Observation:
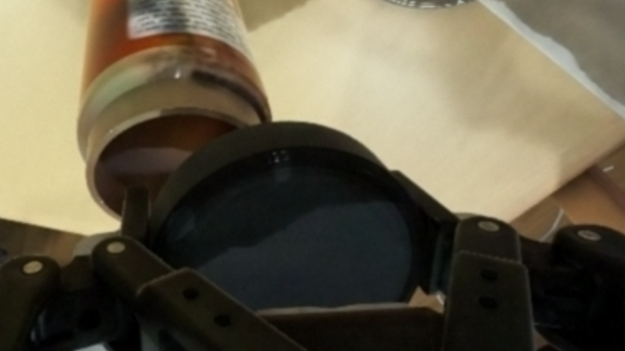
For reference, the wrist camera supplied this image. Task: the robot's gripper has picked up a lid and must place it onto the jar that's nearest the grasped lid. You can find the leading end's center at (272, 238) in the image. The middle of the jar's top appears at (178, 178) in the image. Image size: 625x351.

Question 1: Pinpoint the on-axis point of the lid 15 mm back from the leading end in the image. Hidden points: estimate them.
(285, 269)
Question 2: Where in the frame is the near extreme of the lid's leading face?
(255, 123)
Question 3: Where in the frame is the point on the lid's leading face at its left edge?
(149, 260)
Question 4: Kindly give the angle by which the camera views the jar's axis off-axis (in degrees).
48 deg
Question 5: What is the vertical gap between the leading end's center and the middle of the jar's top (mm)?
35.0 mm
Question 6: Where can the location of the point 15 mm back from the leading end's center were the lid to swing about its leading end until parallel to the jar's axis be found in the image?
(283, 283)
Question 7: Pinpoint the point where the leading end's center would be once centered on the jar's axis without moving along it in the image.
(187, 262)
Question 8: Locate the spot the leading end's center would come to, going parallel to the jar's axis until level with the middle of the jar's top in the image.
(251, 154)
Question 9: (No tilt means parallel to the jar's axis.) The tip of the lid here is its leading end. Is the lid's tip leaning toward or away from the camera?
It's leaning away from the camera.
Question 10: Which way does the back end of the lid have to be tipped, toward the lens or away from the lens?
Away from the lens
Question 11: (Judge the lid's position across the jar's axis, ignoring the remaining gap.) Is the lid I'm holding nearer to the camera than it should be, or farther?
It's nearer than it should be.
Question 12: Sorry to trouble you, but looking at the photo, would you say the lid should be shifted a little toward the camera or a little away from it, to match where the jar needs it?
away
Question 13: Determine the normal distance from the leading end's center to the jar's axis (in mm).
27.3 mm
